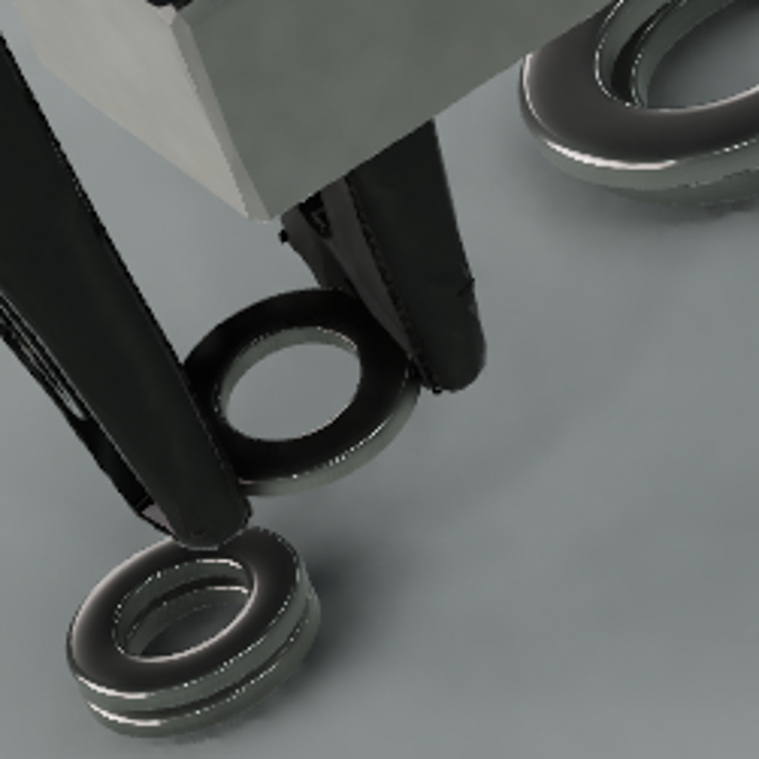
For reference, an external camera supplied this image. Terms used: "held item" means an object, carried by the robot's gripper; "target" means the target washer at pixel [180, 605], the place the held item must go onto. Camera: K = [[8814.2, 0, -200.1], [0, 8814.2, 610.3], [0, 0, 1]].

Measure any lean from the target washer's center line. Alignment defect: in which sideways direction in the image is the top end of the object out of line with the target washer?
Right
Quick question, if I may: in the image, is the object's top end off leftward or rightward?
It is off 2° rightward.
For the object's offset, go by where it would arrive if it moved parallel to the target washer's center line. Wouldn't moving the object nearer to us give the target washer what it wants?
No
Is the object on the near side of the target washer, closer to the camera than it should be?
Yes
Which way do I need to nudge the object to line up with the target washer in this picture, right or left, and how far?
Left, 15 mm
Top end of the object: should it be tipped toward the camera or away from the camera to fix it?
away
